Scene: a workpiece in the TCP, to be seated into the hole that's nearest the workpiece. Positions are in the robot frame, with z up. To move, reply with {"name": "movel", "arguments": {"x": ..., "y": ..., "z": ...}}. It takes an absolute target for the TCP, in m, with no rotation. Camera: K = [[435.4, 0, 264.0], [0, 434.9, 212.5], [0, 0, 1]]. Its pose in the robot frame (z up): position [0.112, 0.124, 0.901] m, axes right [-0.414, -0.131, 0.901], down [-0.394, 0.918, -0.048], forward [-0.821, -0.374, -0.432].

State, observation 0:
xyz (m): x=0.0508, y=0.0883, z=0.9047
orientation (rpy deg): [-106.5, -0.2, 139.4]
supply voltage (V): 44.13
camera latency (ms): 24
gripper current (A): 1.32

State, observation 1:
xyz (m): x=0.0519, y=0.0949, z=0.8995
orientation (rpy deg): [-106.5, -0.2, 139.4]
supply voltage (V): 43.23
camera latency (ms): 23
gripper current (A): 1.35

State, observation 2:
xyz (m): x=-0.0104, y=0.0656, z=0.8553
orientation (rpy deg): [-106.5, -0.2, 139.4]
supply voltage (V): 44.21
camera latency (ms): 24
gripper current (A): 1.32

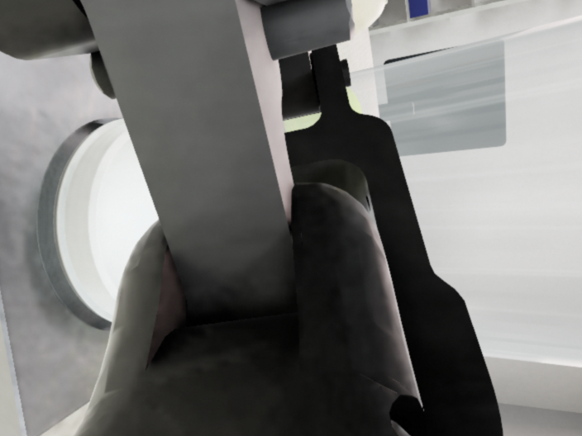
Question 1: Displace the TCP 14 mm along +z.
{"name": "movel", "arguments": {"x": -0.0104, "y": 0.0656, "z": 0.8693}}

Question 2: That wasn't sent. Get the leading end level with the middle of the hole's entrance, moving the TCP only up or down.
{"name": "movel", "arguments": {"x": -0.0104, "y": 0.0656, "z": 0.8489}}
